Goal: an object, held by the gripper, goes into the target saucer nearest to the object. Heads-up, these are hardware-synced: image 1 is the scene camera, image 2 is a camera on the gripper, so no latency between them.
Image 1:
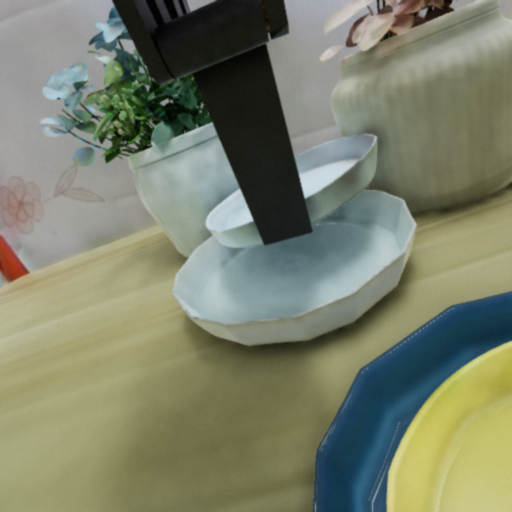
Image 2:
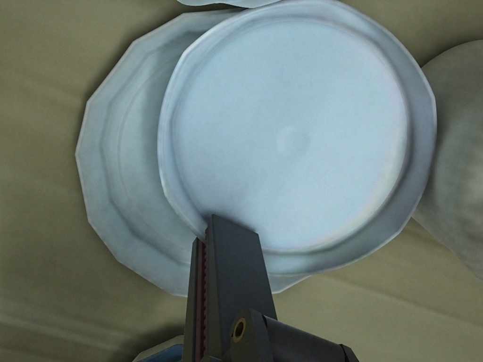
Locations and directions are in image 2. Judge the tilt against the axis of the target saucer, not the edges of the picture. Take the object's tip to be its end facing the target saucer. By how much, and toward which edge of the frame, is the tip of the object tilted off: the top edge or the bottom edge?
5° toward the bottom edge
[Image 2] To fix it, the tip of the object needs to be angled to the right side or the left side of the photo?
It needs to be angled to the left side.
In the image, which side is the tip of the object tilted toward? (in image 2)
Right
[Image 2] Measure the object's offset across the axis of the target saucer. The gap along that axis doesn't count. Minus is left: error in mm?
22 mm
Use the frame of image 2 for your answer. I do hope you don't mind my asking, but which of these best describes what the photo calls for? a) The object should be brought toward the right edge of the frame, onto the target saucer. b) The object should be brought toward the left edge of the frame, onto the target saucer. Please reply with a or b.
b
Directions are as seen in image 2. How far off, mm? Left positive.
-22 mm
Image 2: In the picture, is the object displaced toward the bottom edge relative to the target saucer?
No
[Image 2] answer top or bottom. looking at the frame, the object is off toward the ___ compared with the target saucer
top
